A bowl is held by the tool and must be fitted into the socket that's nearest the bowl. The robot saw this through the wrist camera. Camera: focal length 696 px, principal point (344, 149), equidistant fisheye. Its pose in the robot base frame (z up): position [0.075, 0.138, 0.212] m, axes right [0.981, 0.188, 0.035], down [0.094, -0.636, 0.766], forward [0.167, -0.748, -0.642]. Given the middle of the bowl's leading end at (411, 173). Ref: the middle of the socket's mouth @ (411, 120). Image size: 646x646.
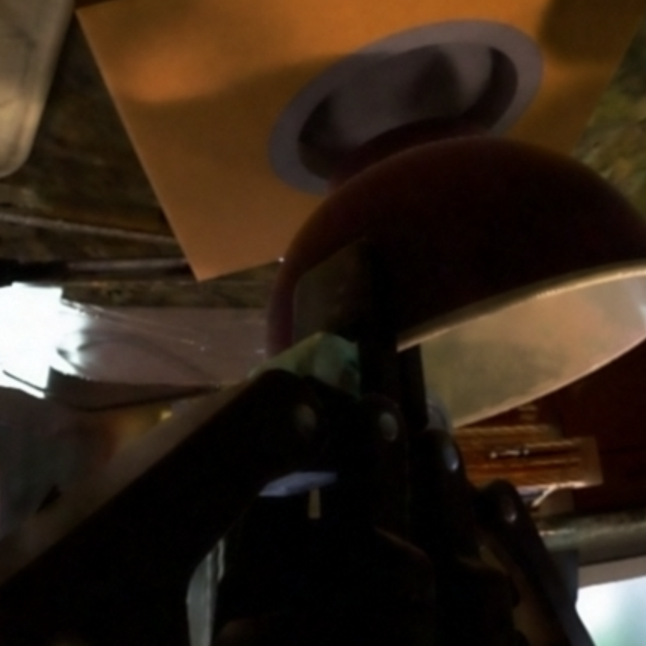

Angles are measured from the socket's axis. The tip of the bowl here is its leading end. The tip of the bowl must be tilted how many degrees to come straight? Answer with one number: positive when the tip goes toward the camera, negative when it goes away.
+4°
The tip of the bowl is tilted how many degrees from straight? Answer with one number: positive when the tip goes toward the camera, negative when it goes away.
-4°
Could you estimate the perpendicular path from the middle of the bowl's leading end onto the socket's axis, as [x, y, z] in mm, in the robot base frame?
[3.3, 6.3, -0.3]
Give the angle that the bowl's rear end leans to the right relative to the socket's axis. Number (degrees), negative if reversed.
-1
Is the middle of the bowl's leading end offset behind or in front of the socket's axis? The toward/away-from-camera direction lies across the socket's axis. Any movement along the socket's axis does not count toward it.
behind
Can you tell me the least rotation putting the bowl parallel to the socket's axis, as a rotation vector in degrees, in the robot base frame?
[3, 3, -1]
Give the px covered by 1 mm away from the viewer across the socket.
1.7
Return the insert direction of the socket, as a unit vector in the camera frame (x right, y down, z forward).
[-0.30, -0.82, 0.49]
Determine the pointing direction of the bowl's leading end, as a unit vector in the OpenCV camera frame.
[-0.26, -0.79, 0.55]
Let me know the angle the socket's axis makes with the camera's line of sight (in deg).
61 degrees
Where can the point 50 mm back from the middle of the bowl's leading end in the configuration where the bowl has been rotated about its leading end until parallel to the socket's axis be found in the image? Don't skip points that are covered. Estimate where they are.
(473, 330)
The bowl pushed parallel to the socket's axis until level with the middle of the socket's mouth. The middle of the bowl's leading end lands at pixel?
(395, 134)
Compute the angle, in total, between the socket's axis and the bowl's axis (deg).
5 degrees
